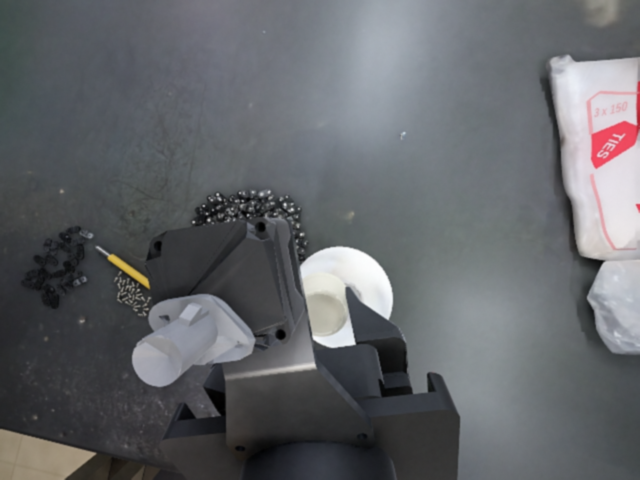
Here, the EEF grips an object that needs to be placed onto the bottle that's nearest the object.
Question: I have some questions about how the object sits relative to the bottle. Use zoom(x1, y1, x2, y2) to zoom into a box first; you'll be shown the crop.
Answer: zoom(280, 200, 440, 360)
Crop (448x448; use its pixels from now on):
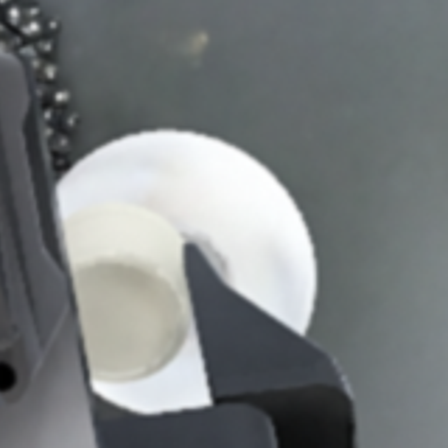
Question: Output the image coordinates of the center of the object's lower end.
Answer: (116, 269)
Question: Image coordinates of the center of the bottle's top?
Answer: (178, 285)
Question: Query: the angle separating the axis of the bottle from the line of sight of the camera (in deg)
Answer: 8
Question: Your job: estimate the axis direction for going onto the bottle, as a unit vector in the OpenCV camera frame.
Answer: [0.04, 0.09, 0.99]
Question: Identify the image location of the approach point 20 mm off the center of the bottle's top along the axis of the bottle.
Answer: (182, 295)
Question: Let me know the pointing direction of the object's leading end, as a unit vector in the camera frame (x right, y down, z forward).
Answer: [0.05, -0.29, 0.95]
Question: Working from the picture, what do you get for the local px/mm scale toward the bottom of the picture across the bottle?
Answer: 3.6
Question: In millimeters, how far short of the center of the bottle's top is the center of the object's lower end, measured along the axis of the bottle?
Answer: Hard to tell when looking along the axis: probably 0 to 19 mm. A side view would help.
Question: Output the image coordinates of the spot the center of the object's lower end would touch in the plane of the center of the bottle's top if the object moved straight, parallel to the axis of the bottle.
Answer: (118, 265)
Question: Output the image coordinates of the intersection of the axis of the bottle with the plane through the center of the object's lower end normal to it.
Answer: (180, 290)
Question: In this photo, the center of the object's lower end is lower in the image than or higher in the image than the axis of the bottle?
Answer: Higher
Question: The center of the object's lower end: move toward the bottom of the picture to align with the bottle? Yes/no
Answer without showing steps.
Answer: Yes
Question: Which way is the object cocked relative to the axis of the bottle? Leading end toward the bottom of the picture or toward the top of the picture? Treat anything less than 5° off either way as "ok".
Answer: Up
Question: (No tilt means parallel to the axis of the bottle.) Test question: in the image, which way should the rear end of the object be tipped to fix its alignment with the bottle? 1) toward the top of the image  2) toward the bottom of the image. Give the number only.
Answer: 1
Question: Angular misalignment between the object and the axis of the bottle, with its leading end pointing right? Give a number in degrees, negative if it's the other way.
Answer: +1
